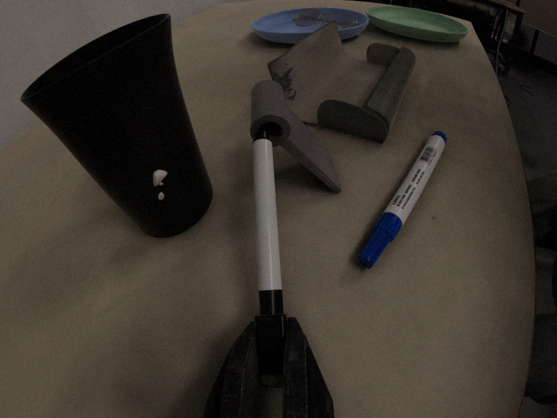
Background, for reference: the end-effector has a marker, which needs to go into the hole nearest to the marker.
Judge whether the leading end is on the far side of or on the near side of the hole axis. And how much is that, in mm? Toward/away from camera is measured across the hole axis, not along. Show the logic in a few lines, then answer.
Leading end at (261, 134), hole at (270, 131)
Gap along the axis ≈ 3.4 mm
Pushed straight in, it lands at (261, 130)
Its miss has a component of 1.9 px to the near side
Scale that way ≈ 1.65 px/mm
Offset = 1.9 / 1.65 = 1.2 mm
So: Near side, 1.2 mm
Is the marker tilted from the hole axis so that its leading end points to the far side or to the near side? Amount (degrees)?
Near side, 21 degrees
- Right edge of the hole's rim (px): (282, 131)
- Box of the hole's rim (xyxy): [258, 121, 282, 141]
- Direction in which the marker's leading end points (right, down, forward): [-0.07, -0.95, 0.31]
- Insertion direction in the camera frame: [-0.07, -0.78, 0.63]
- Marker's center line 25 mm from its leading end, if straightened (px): (263, 169)
